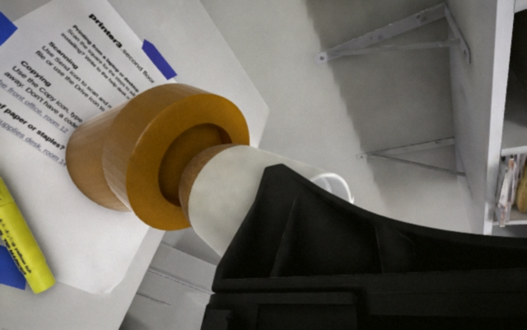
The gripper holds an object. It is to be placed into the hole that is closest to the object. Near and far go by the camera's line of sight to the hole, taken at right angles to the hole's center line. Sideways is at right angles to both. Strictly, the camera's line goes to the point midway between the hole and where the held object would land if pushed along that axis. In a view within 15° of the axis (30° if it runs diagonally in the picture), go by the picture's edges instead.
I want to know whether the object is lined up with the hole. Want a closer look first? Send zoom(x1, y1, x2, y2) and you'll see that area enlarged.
zoom(90, 10, 290, 210)
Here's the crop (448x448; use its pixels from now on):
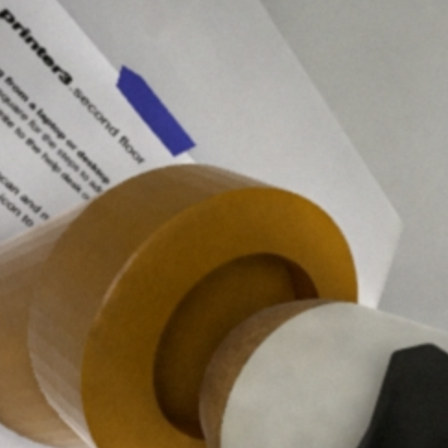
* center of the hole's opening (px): (247, 350)
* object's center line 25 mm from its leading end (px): (317, 409)
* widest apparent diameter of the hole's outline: 205 px
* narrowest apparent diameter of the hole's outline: 146 px
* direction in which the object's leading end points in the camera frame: [-0.65, -0.27, 0.71]
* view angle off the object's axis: 38°
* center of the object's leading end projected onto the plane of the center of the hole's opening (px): (254, 370)
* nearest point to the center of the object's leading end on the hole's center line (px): (276, 368)
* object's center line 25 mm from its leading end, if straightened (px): (324, 415)
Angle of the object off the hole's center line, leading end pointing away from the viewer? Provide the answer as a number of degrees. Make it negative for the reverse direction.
12
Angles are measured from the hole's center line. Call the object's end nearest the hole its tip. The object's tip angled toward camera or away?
away
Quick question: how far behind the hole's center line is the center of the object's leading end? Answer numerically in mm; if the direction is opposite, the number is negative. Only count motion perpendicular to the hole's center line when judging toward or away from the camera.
10.5
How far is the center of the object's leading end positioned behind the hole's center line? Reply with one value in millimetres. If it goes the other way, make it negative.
10.5
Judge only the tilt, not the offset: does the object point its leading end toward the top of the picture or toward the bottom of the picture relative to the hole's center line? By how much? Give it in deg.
1° down
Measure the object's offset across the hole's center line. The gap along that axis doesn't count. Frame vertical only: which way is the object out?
Toward the bottom
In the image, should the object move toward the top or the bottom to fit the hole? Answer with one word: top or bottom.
top
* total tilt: 12°
